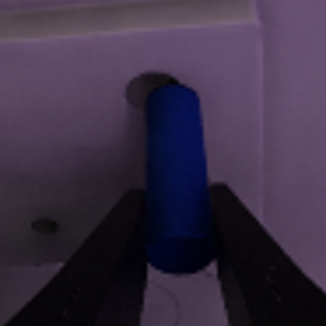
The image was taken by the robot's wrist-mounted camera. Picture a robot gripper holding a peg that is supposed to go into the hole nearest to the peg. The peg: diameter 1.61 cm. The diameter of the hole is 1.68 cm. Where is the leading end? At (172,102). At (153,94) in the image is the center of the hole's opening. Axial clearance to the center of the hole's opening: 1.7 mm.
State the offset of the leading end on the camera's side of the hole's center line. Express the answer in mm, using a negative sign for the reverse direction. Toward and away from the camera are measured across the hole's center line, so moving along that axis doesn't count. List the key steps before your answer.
Leading end at (172,102), hole at (153,94)
Gap along the axis ≈ 1.7 mm
Pushed straight in, it lands at (172,98)
Its miss has a component of 5.0 px farther from the camera
Scale that way ≈ 2.49 px/mm
Offset = 5.0 / 2.49 = 2.0 mm
Final answer: -2.0
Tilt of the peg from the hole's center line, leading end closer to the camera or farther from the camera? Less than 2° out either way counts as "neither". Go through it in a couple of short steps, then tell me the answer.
Leading end at (172,102)
30 mm back along its center line: (177,187)
If it were straight, that would be at (177,186)
The difference has a component of 0.2 px farther from the camera
At about 2.57 px/mm, that's 0.2 / 2.57 = 0.1 mm
Its back end leans asin(0.1 / 30) = 0° that way
Final answer: neither
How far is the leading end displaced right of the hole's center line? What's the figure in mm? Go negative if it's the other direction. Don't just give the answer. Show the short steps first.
Leading end at (172,102), hole at (153,94)
Gap along the axis ≈ 1.7 mm
Pushed straight in, it lands at (172,98)
Its miss has a component of 18.4 px right
Scale that way ≈ 3.41 px/mm
Offset = 18.4 / 3.41 = 5.4 mm
Final answer: 5.4
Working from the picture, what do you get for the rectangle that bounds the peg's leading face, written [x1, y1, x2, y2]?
[144, 82, 200, 122]
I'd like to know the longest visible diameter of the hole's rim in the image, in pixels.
57 px
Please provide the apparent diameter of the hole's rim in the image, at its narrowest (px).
42 px
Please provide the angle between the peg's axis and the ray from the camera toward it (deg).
45°
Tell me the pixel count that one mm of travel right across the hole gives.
3.4
